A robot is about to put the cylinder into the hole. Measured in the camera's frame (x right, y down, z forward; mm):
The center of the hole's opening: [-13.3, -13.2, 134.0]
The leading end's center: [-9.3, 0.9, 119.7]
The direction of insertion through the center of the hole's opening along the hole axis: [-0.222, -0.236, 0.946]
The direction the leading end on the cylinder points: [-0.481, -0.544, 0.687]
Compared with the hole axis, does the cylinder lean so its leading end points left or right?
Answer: Left
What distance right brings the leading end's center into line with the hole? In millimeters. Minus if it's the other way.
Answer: -0.1
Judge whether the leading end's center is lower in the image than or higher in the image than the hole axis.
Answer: Lower
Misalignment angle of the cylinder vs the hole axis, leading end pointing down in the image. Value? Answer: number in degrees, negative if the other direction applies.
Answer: -21
